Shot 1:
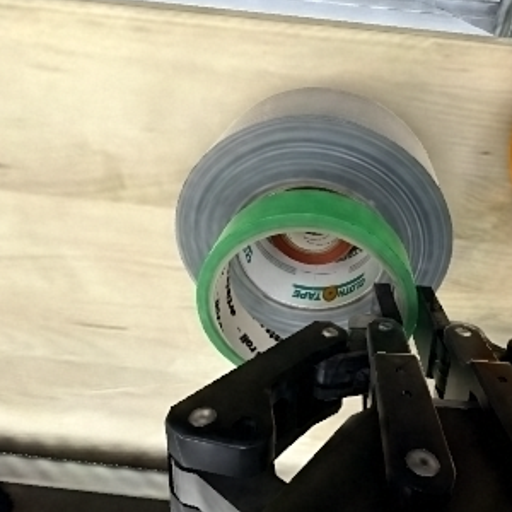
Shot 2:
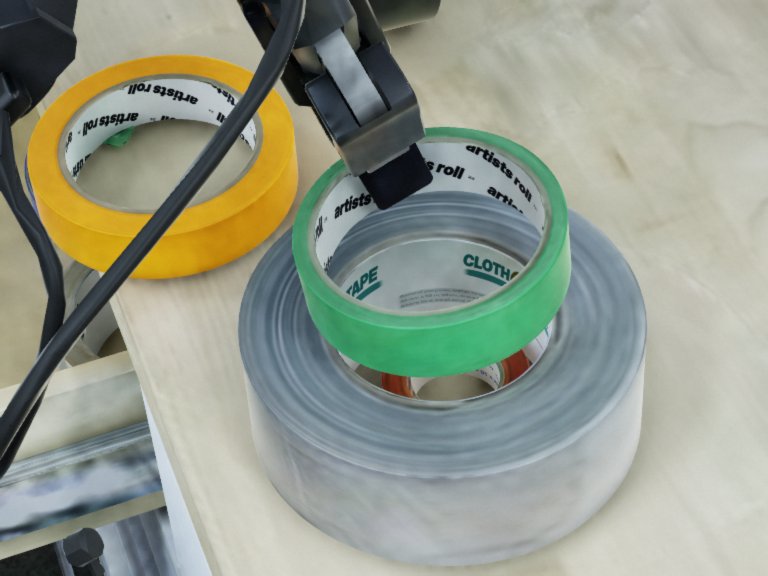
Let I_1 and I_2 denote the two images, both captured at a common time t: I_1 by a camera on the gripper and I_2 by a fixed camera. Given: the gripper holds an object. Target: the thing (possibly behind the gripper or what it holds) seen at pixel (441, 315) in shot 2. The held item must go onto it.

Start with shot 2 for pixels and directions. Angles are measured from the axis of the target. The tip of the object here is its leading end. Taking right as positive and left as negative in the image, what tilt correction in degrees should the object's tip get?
-5.5°

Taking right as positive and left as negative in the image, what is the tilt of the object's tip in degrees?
5.5°

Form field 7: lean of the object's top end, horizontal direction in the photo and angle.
Left, 5.5°

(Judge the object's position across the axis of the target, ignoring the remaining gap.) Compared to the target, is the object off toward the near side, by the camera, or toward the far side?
Toward the far side, 1.7 mm.

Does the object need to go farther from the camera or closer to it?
Closer to the camera, by 1.7 mm.

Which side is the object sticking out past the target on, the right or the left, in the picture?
left

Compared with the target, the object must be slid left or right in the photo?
Right

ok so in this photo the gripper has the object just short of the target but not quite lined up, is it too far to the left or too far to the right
too far to the left
